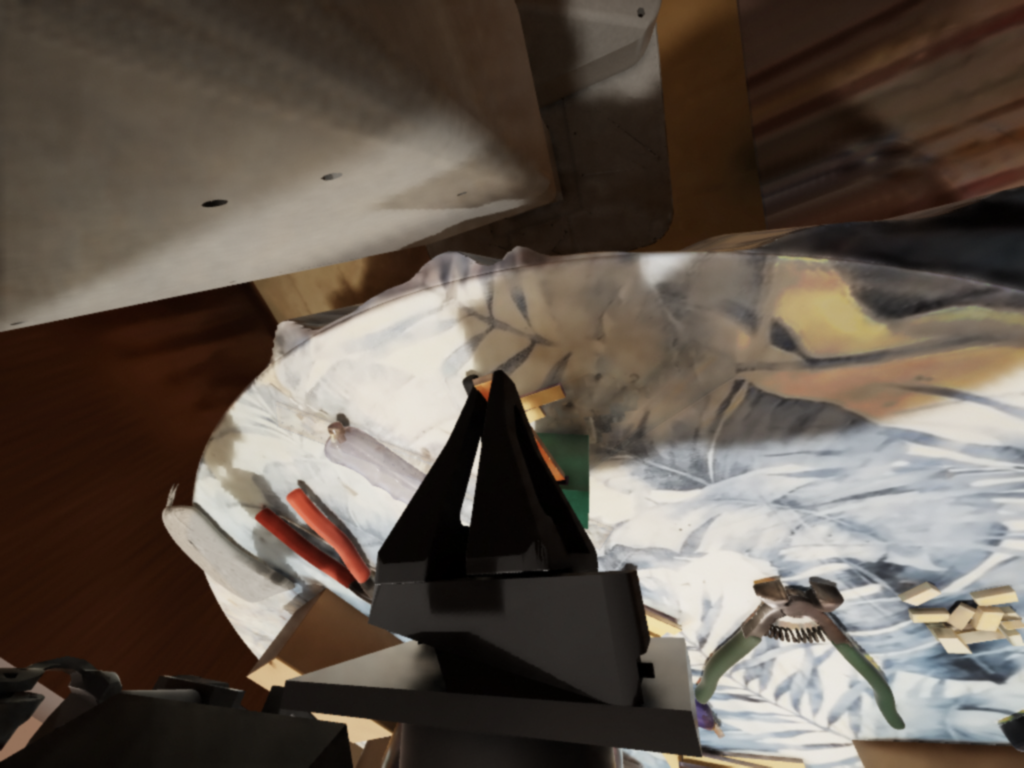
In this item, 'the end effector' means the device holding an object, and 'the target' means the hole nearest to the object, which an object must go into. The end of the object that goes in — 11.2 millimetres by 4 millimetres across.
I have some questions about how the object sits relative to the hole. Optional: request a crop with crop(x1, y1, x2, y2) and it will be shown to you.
crop(510, 430, 610, 530)
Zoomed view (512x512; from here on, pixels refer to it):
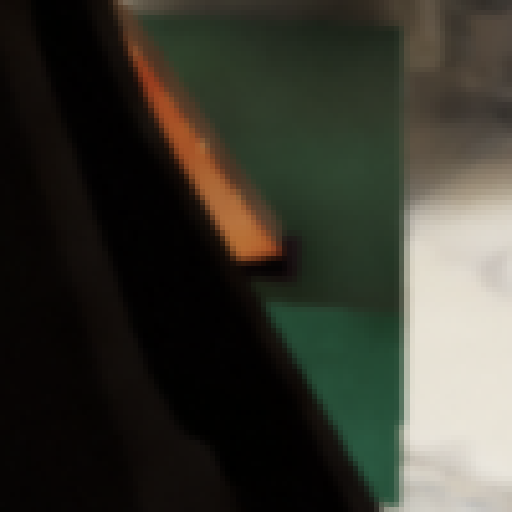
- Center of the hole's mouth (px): (226, 253)
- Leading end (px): (235, 245)
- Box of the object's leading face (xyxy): [190, 224, 281, 267]
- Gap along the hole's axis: 3 mm
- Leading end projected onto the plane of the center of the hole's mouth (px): (235, 266)
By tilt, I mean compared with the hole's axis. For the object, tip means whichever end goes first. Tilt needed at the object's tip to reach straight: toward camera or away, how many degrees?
Toward, 23°
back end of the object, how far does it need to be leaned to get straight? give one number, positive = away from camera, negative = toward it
+23°
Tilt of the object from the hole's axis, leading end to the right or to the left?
Right
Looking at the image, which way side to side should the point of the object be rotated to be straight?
Left
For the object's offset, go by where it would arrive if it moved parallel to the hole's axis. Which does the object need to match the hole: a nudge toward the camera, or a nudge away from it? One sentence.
It needs a nudge away from the camera.
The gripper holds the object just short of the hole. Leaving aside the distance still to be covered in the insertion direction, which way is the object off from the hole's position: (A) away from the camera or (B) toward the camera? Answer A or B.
B
